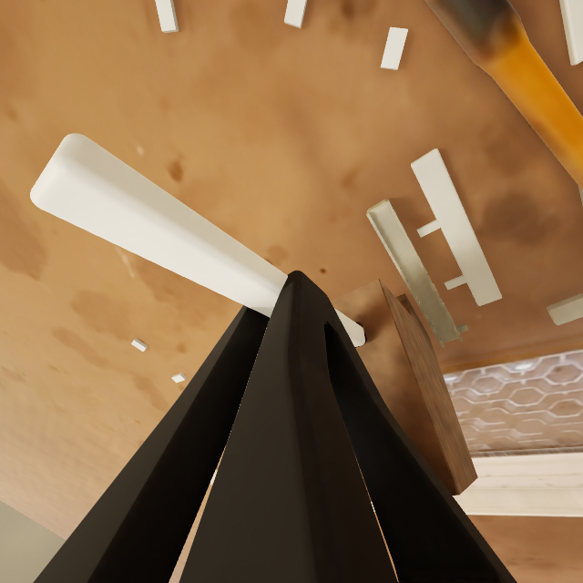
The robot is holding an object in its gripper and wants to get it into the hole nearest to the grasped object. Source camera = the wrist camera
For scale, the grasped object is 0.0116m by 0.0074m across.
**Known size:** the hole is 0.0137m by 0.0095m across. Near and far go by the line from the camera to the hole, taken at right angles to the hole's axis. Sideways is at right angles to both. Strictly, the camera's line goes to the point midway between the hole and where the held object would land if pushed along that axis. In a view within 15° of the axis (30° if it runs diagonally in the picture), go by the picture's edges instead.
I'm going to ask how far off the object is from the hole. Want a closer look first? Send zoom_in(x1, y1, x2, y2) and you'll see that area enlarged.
zoom_in(320, 300, 420, 400)
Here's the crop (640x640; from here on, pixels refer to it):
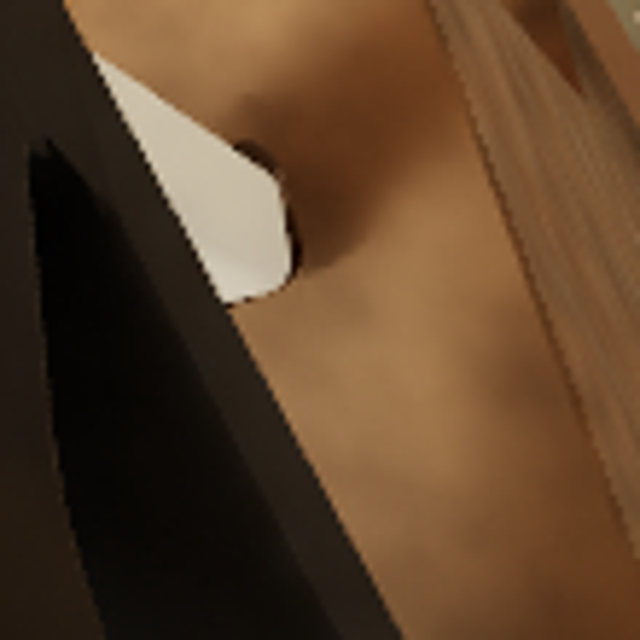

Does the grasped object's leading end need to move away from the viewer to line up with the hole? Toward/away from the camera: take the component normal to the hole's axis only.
yes

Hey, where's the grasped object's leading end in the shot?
(201, 253)

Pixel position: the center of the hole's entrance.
(184, 241)

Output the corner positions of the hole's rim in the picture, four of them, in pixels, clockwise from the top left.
(69, 208), (268, 129), (312, 278), (100, 352)

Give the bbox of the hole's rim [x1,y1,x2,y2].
[69, 129, 312, 352]

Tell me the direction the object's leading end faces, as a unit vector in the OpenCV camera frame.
[0.59, 0.38, 0.71]

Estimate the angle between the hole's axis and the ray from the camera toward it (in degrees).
30

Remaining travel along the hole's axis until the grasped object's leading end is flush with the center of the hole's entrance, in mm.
1 mm

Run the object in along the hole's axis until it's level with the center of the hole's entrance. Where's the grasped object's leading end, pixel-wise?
(211, 259)
